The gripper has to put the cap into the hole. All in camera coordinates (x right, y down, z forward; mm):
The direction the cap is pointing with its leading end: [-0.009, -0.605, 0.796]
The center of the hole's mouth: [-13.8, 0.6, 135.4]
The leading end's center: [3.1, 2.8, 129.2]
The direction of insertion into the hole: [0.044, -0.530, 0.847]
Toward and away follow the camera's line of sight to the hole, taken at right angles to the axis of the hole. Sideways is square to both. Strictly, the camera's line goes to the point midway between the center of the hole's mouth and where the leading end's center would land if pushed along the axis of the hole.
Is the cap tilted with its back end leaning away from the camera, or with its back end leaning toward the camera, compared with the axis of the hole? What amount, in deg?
away, 4.7°
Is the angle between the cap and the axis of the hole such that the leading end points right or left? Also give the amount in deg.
left, 3.7°
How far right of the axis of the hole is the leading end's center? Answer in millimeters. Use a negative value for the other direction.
16.8
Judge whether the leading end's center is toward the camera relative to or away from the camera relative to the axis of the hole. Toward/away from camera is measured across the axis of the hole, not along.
toward
